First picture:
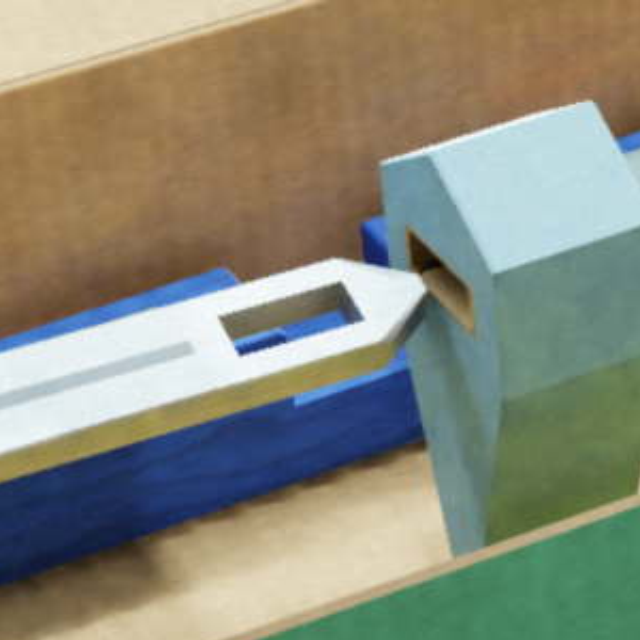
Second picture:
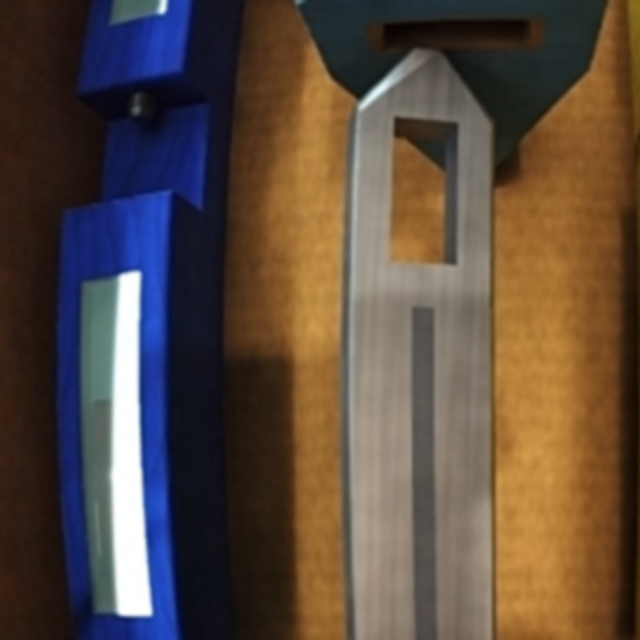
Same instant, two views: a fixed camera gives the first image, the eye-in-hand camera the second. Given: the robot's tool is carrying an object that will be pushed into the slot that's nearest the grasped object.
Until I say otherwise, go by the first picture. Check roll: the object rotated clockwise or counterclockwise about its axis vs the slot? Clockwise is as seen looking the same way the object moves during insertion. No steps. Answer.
Clockwise
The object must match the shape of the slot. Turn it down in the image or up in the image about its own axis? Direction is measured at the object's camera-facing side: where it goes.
Up
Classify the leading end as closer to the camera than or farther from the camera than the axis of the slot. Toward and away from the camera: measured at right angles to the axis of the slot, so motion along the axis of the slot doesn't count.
Farther
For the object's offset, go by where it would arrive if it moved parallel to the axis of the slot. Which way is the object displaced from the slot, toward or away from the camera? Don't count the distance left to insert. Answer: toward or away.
away
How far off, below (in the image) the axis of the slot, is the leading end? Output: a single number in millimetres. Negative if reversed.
+1.4
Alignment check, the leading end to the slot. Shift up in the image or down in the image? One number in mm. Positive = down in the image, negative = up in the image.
-1.4
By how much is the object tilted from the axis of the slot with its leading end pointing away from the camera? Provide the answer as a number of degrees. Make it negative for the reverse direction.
+1
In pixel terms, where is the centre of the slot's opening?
(439, 280)
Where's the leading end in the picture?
(423, 294)
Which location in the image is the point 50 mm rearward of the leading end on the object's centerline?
(131, 379)
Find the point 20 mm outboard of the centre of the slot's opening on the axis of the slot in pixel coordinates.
(325, 317)
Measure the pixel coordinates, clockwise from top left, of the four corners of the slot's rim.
(408, 228), (468, 288), (472, 332), (412, 272)
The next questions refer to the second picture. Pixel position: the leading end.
(423, 57)
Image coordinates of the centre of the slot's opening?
(455, 34)
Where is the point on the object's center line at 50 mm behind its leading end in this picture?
(417, 385)
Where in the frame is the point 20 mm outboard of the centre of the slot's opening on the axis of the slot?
(455, 157)
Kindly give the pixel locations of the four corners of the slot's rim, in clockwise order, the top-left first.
(375, 24), (533, 19), (530, 47), (383, 52)
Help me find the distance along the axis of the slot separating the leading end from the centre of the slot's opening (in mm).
0.9 mm
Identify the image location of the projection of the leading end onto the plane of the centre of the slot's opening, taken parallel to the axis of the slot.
(423, 52)
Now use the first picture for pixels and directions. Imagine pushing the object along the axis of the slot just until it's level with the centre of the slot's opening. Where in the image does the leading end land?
(428, 293)
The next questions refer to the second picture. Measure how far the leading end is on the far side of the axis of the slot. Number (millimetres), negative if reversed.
+5.3
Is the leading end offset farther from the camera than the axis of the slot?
Yes
